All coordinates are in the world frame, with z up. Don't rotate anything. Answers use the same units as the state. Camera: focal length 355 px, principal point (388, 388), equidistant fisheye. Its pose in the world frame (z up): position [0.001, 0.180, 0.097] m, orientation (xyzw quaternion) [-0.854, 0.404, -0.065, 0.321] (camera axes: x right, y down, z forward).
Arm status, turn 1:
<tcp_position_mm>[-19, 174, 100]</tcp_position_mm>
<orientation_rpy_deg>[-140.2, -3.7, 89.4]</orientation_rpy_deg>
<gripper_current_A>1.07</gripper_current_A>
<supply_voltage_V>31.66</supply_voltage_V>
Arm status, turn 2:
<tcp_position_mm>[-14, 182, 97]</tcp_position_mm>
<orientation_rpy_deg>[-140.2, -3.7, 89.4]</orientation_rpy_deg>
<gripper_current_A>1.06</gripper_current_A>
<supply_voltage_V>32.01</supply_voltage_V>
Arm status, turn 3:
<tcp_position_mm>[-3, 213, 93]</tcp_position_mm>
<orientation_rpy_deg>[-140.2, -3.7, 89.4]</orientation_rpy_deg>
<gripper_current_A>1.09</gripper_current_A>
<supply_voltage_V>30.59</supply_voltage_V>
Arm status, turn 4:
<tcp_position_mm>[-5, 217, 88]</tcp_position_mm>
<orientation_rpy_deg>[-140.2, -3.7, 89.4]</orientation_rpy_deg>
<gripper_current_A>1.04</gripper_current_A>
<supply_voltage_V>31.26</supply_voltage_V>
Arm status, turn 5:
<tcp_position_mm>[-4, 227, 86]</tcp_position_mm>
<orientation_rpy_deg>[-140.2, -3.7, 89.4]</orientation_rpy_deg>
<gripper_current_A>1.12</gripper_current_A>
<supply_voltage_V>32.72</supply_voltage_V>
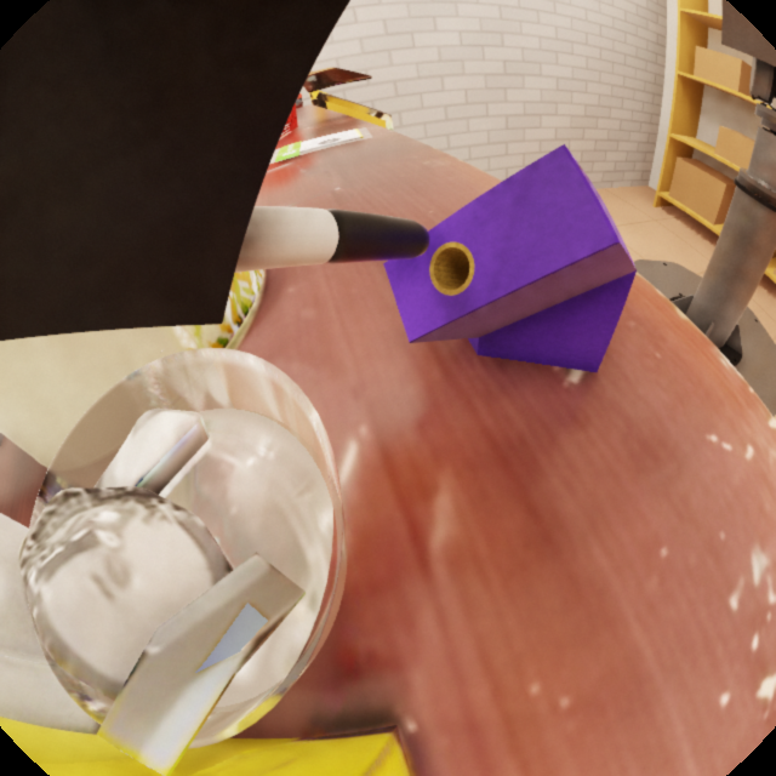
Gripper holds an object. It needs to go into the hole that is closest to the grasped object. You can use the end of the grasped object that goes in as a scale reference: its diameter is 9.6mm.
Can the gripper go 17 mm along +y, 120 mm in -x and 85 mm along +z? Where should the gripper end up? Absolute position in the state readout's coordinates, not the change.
[-124, 244, 171]
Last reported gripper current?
1.12 A
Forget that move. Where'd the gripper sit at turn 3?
[-3, 213, 93]
